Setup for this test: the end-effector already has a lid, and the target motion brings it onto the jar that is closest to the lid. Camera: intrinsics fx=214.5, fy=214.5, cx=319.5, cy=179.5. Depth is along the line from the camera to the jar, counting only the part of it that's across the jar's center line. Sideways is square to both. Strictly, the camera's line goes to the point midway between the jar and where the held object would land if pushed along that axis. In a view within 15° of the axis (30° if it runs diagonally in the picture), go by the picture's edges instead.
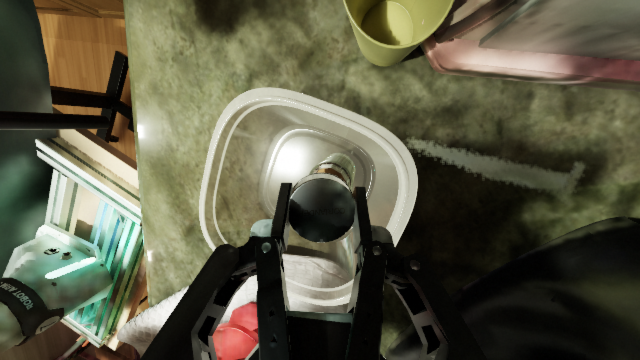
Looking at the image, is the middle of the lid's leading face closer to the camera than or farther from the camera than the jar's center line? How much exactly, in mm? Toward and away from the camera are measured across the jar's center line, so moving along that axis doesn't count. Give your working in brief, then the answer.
Leading end at (321, 203), jar at (326, 188)
Gap along the axis ≈ 33.2 mm
Pushed straight on, it lands at (328, 190)
Its miss has a component of 0.9 px farther from the camera
Scale that way ≈ 1.13 px/mm
Offset = 0.9 / 1.13 = 0.8 mm
Final answer: 0.8 mm farther
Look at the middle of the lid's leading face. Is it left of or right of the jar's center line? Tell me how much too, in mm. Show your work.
Leading end at (321, 203), jar at (326, 188)
Gap along the axis ≈ 33.2 mm
Pushed straight on, it lands at (328, 190)
Its miss has a component of 3.1 px right
Scale that way ≈ 1.2 px/mm
Offset = 3.1 / 1.2 = 2.6 mm
Final answer: 2.6 mm right
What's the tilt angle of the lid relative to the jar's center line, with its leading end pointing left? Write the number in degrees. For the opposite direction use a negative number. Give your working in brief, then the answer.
Leading end at (321, 203)
10 mm back along its center line: (321, 209)
If it were straight, that would be at (318, 209)
The difference has a component of 2.7 px right
At about 1.56 px/mm, that's 2.7 / 1.56 = 1.7 mm
Its back end leans asin(1.7 / 10) = 10° that way, so its leading end points left
Final answer: 10
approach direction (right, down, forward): [0.20, -0.23, 0.95]
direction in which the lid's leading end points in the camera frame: [0.00, -0.24, 0.97]
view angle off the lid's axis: 20°
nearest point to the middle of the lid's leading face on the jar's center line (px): (318, 200)
